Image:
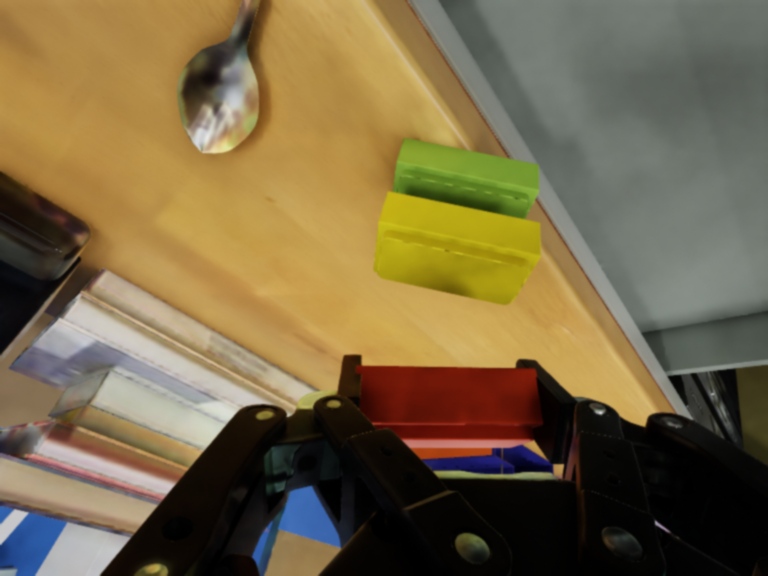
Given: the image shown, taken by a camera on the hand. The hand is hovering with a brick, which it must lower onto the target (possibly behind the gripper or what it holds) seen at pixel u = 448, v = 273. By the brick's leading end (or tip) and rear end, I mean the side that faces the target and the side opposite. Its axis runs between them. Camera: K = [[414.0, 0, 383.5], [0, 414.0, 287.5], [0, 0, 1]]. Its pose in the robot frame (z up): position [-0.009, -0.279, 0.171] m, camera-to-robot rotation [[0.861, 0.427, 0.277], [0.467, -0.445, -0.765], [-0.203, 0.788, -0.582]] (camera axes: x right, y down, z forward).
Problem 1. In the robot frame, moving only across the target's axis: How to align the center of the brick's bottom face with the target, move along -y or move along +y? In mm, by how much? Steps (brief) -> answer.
Move right ≈ -1.8 mm, along [0.86, 0.51, 0.00]
Move to the far side ≈ -15.6 mm, along [0.51, -0.86, 0.00]
y: -1.8 × 0.51 + -15.6 × -0.86 = 12.5 mm
Answer: 12.5 mm +y
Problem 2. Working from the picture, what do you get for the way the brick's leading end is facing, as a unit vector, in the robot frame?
[-0.26, 0.06, -0.96]
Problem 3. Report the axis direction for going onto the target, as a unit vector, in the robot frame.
[0.00, 0.00, -1.00]
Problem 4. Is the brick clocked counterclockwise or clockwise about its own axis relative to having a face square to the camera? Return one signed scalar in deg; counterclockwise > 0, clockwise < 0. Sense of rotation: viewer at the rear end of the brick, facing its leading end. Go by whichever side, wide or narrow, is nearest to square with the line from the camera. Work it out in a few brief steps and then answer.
Across its leading end, its midline runs from (355, 376) to (519, 379)
Square to the camera, that would run from (356, 381) to (524, 374)
So it's rolled about 12° clockwise
Answer: -12
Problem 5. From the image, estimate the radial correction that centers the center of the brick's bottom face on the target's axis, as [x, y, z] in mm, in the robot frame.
[-9.6, 12.5, 0.0]
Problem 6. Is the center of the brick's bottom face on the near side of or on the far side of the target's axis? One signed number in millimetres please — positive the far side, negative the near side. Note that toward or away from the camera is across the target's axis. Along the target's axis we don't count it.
+15.6
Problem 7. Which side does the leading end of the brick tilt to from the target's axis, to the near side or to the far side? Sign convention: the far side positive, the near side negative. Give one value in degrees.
-11
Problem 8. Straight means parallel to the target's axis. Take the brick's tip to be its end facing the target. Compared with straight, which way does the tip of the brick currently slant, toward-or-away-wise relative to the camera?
Toward the camera
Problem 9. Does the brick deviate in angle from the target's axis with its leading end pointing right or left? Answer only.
left
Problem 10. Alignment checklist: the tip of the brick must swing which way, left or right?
right
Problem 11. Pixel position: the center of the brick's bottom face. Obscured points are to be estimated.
(438, 378)
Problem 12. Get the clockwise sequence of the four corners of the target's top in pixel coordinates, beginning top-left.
(381, 236), (532, 268), (509, 307), (376, 278)
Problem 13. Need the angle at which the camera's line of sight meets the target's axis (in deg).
51
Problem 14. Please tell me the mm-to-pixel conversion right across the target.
2.5
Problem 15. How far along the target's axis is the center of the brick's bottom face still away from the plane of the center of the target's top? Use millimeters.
38.9 mm
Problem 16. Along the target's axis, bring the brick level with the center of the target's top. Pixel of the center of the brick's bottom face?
(449, 296)
